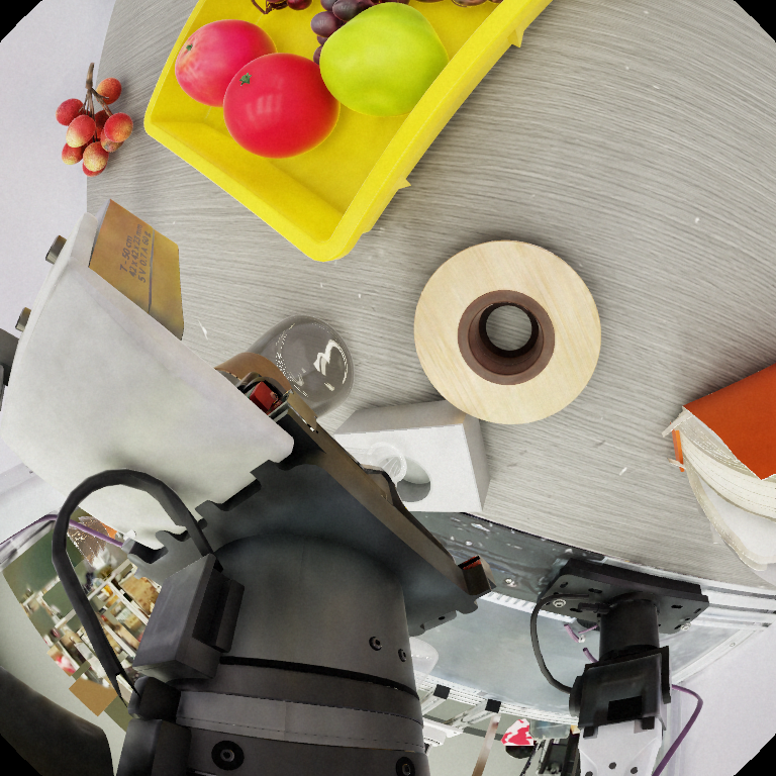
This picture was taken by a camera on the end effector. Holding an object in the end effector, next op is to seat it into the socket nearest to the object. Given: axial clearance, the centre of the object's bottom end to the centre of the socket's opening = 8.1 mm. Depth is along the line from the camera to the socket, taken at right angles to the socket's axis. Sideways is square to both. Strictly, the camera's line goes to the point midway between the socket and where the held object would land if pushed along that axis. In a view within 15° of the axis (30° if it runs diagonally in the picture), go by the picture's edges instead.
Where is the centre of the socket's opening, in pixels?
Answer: (403, 480)

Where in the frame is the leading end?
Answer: (387, 461)

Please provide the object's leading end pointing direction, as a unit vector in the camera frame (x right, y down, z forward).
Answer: [0.49, -0.26, 0.83]

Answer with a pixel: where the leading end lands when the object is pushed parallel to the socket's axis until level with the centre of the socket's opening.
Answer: (391, 455)

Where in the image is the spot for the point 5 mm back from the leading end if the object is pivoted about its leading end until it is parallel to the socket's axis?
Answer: (384, 465)

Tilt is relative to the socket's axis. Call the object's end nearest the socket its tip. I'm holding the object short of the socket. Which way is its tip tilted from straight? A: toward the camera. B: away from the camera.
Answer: B

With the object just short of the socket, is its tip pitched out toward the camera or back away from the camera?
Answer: Back away from the camera

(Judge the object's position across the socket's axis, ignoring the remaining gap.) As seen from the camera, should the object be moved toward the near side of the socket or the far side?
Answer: far

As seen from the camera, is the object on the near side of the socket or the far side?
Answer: near

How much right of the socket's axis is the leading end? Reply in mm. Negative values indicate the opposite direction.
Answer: -17.8

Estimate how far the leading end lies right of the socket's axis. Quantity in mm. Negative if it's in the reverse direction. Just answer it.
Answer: -17.8

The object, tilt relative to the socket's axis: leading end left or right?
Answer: right

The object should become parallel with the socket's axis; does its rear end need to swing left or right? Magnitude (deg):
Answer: right, 10°
